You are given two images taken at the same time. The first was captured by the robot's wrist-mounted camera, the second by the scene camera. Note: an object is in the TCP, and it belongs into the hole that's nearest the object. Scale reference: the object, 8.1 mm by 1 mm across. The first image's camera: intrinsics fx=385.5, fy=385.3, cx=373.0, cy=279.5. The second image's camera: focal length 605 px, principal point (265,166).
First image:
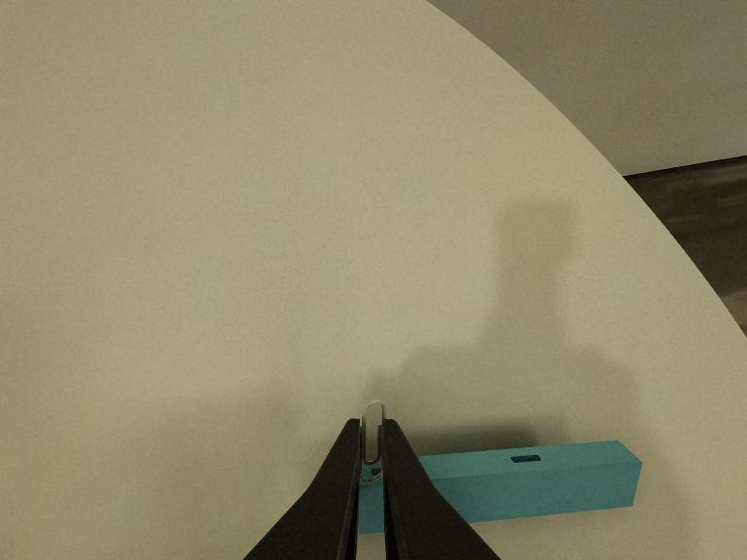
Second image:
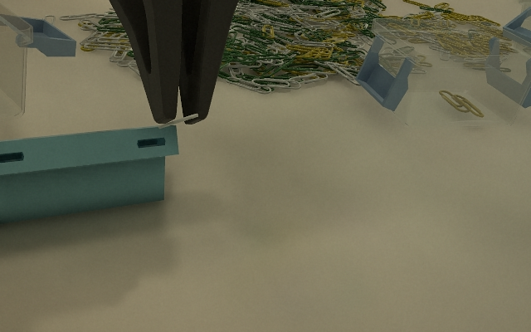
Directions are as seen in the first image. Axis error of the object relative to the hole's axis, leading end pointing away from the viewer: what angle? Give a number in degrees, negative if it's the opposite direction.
+5
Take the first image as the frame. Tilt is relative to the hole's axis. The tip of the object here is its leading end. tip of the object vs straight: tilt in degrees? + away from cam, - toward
+5°
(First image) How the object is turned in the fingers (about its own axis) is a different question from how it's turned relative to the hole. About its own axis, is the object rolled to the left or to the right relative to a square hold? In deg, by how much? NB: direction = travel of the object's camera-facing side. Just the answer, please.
Right, 18°
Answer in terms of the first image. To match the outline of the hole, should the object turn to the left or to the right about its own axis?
Left
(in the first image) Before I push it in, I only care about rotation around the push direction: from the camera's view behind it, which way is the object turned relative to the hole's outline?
Counterclockwise
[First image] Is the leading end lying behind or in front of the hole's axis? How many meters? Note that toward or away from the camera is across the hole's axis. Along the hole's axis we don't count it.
In front, 0.0061 m
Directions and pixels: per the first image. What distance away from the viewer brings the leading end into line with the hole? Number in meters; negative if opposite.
+0.0061
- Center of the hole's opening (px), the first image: (386,470)
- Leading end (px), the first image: (371,482)
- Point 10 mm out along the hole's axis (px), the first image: (387,443)
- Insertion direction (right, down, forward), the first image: [0.00, 0.96, 0.27]
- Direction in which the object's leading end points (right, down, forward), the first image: [-0.01, 0.93, 0.35]
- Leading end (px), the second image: (166,125)
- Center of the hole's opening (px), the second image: (151,142)
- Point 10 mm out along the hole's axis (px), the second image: (159,143)
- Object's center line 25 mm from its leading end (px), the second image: (188,117)
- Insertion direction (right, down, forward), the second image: [-0.42, -0.06, 0.91]
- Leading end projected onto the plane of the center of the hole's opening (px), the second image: (165,125)
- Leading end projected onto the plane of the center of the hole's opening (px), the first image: (371,485)
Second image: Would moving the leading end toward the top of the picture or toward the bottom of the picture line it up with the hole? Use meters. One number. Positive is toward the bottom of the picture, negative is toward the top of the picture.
+0.0059
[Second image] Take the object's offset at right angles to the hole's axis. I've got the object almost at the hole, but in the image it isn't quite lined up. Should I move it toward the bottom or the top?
bottom
